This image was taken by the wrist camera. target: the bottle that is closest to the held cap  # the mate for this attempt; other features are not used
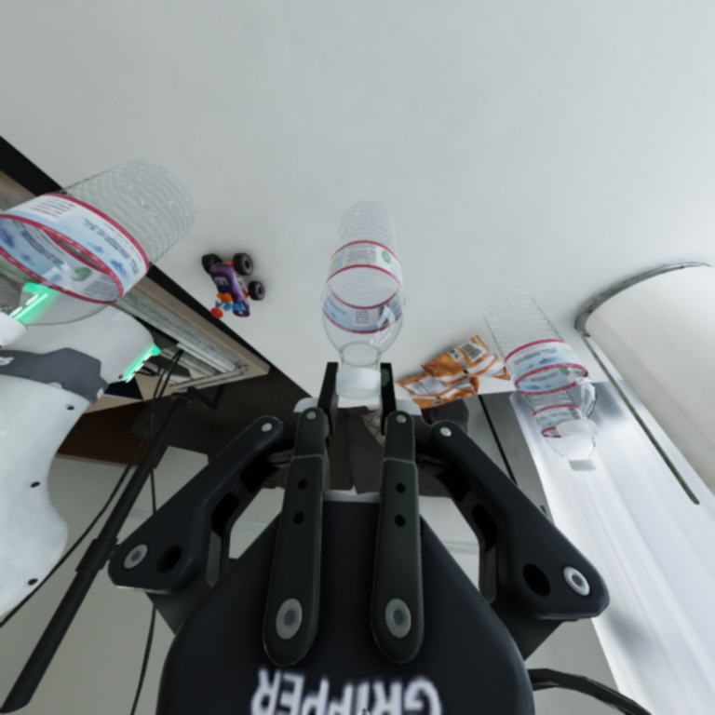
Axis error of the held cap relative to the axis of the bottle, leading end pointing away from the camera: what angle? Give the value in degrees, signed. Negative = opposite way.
-11

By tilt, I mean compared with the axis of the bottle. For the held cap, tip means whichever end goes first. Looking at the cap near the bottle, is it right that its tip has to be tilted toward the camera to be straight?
No
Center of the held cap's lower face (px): (359, 375)
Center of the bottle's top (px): (359, 369)
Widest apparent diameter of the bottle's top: 37 px
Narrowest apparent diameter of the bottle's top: 20 px
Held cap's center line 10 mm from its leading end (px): (358, 391)
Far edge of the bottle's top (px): (358, 378)
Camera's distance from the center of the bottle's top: 13.0 cm
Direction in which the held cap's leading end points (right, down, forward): [0.04, -0.91, 0.41]
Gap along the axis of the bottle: 3 mm
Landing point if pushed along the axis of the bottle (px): (359, 371)
